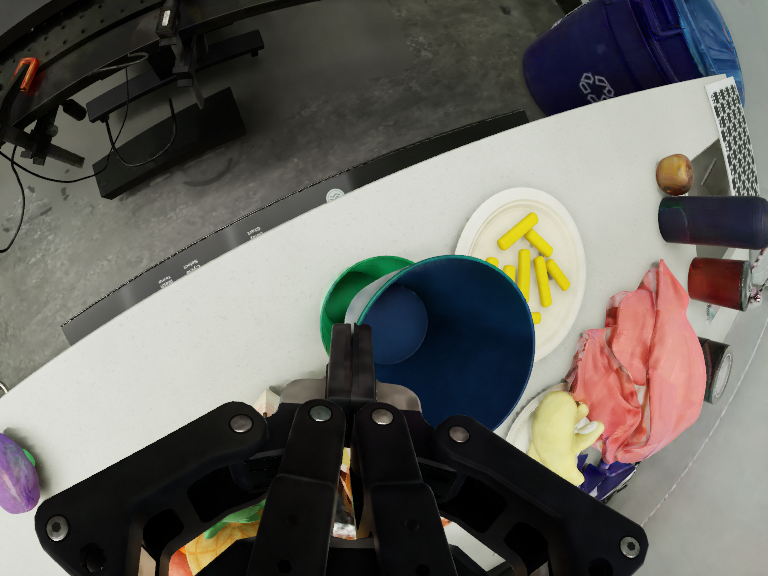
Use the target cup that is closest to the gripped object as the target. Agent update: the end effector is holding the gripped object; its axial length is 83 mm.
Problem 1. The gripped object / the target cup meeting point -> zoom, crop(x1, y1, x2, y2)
crop(290, 200, 550, 460)
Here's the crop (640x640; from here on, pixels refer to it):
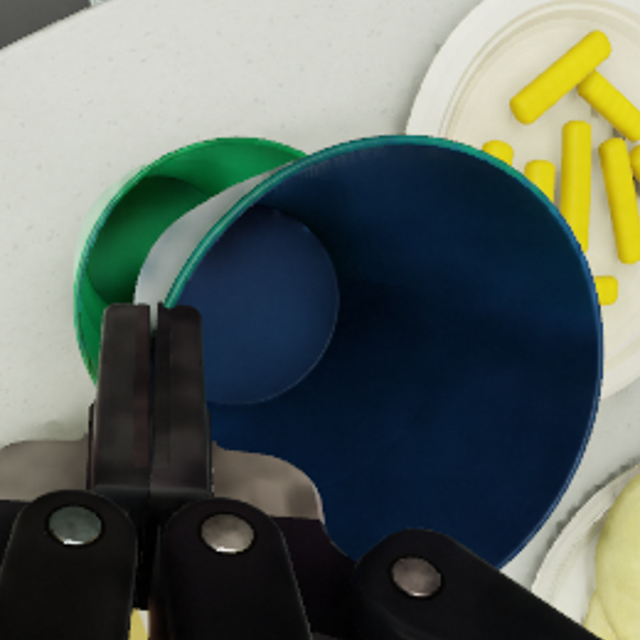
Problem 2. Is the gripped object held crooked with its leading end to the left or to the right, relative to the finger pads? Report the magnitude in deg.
9.9° left
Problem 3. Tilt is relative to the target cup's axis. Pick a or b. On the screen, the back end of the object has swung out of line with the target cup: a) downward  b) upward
b
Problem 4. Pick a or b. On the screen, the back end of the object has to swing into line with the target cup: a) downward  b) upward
a
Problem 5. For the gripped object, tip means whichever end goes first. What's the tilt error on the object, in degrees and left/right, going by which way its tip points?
2.4° right
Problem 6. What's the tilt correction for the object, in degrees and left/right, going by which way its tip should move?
2.4° left
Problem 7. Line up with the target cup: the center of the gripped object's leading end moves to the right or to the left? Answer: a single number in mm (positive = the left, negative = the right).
0
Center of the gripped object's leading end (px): (240, 304)
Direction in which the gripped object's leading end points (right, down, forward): [-0.28, -0.08, 0.96]
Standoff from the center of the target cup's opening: 4 mm
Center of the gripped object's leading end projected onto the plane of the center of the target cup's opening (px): (235, 301)
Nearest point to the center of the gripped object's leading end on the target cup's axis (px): (242, 304)
